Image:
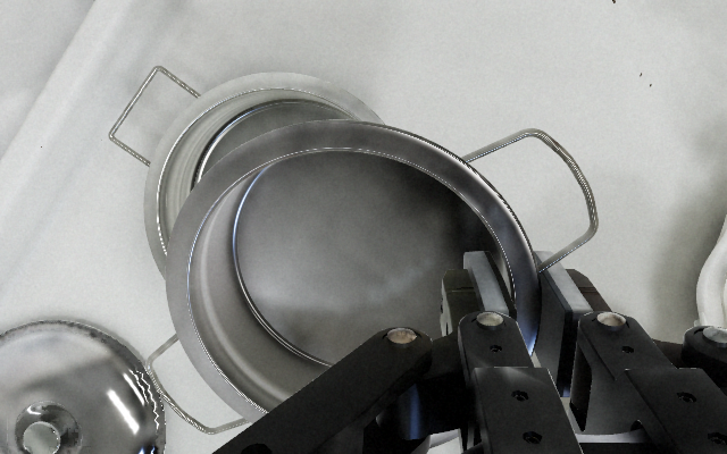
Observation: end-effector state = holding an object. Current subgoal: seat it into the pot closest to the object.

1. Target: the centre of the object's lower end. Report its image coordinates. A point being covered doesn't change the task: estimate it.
(362, 260)
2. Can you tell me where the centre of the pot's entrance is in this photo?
(277, 213)
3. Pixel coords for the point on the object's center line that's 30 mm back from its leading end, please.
(345, 309)
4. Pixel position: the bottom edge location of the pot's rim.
(279, 332)
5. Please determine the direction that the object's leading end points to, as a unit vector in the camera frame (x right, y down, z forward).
[0.14, -0.37, 0.92]
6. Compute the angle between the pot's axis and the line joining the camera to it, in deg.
13°
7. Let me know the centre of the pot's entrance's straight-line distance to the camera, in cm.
21.5 cm
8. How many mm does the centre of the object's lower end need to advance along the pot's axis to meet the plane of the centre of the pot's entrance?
Can't tell exactly from nearly end-on: roughly 13 to 36 mm. A look from the side would help.
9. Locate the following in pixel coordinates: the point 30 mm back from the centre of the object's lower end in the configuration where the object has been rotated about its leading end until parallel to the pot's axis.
(354, 280)
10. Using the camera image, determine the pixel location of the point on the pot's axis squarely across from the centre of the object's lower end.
(258, 222)
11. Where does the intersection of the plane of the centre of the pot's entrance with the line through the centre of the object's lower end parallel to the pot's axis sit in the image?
(367, 245)
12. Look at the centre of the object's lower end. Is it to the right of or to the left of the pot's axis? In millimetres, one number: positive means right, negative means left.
31.9
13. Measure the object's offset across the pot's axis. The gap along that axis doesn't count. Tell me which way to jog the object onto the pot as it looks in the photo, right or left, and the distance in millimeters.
Left, 31.9 millimeters
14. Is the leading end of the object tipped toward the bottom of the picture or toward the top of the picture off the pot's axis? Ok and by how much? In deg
Up, 15°
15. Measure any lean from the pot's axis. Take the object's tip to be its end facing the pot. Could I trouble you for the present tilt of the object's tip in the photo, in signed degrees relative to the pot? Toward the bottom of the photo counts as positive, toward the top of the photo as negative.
-15°
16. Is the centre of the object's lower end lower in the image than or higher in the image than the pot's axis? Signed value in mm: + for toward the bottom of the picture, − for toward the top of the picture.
11.3
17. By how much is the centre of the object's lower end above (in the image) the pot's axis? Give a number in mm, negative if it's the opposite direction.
-11.3
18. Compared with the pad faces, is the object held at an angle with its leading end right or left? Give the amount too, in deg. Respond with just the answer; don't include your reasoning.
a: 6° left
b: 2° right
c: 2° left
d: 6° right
d
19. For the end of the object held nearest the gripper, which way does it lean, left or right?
left
